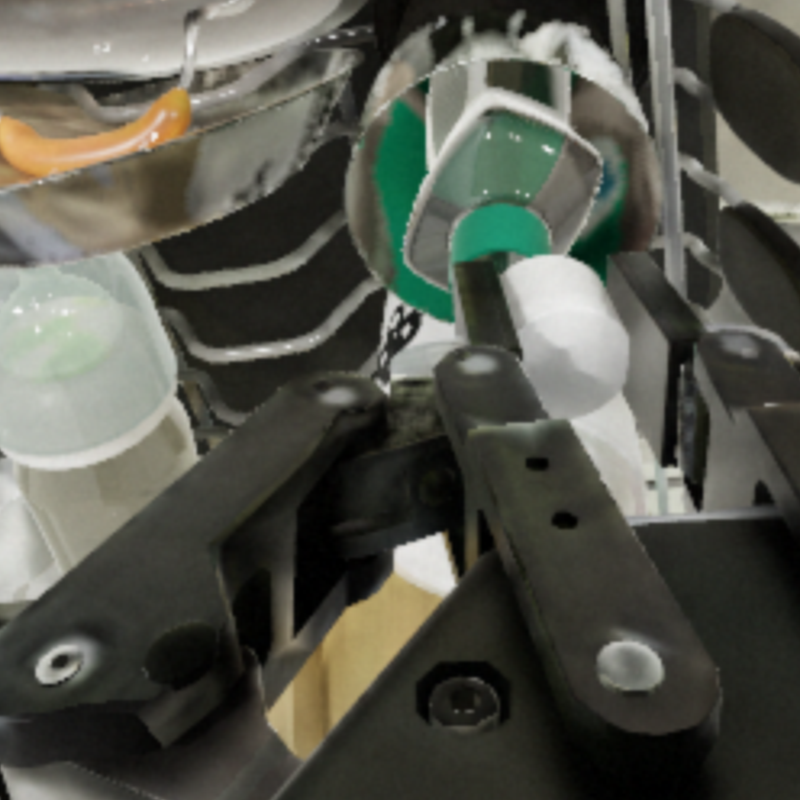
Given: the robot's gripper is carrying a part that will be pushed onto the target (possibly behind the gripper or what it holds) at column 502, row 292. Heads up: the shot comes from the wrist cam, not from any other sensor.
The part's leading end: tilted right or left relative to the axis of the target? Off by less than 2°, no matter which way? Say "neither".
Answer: Left
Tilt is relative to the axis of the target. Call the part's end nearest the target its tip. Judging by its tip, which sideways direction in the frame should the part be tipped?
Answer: Right
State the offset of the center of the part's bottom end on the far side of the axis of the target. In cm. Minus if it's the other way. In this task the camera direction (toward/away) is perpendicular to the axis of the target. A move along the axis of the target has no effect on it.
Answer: 0.0
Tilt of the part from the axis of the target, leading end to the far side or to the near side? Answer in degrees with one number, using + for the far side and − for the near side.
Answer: 5
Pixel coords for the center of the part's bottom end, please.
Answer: (544, 311)
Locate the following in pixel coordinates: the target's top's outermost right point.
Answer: (556, 290)
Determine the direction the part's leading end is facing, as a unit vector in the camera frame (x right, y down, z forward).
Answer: [-0.10, -0.47, 0.88]
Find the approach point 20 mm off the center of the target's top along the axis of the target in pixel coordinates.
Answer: (503, 361)
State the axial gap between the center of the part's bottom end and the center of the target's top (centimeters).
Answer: 0.7
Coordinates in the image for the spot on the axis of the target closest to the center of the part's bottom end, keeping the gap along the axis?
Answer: (502, 313)
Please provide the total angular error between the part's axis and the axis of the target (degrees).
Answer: 10
